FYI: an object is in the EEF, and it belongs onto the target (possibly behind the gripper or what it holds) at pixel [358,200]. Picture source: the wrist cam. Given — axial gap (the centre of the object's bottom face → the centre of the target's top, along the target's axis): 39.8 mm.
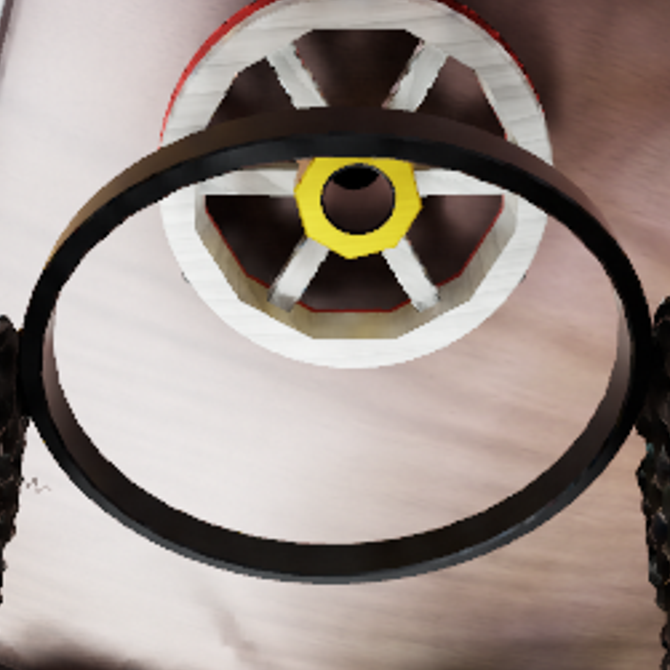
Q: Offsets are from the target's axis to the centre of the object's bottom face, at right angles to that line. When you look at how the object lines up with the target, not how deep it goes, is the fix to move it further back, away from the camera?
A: No

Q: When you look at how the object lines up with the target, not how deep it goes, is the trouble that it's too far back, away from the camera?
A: Yes

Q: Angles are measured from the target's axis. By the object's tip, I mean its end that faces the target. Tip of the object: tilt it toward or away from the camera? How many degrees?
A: Away, 14.9°

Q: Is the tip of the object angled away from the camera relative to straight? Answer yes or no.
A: no

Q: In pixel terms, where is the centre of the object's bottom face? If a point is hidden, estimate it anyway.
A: (336, 380)

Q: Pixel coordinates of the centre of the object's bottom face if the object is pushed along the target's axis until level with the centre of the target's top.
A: (334, 260)
